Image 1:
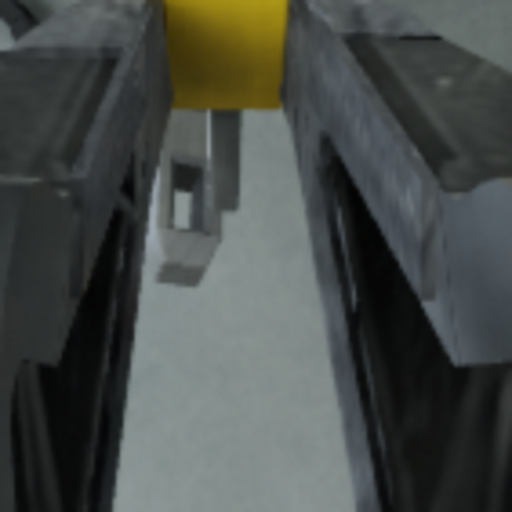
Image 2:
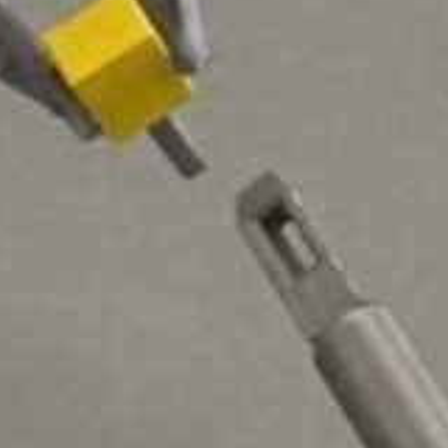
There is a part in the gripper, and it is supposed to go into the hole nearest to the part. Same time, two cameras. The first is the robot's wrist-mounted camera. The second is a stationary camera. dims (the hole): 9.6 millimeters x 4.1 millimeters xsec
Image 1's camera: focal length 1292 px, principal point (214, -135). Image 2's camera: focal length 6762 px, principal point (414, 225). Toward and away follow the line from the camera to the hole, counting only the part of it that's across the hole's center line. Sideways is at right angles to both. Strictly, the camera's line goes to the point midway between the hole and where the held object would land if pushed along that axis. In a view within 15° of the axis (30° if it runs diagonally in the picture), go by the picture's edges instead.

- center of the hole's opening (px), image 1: (190, 193)
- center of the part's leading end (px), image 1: (224, 198)
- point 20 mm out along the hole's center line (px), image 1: (231, 114)
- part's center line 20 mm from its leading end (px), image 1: (225, 108)
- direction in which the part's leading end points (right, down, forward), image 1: [0.00, 0.68, 0.73]
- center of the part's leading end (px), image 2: (190, 163)
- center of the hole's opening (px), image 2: (283, 240)
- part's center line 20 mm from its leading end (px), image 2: (152, 112)
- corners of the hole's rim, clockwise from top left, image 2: (251, 219), (278, 198), (316, 260), (289, 282)
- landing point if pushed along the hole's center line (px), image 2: (246, 183)
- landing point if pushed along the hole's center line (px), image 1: (190, 258)
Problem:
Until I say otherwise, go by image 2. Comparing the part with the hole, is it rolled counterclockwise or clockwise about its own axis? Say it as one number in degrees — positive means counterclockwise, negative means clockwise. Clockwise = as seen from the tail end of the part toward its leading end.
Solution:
0
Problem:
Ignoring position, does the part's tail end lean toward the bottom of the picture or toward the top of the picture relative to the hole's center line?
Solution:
up
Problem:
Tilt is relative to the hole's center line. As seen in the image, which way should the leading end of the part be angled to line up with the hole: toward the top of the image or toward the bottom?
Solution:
top
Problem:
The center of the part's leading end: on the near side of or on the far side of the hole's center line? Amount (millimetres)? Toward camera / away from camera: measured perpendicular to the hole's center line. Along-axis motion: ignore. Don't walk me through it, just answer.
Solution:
7.7 mm to the far side
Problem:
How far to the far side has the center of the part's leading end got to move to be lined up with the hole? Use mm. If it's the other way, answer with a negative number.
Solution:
-7.7
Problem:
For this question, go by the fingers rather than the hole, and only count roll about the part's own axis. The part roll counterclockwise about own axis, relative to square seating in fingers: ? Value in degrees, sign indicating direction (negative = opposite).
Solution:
-1
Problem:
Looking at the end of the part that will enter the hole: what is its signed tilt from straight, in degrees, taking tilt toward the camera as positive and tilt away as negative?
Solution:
-9°
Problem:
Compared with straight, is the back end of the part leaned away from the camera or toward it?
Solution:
Toward the camera
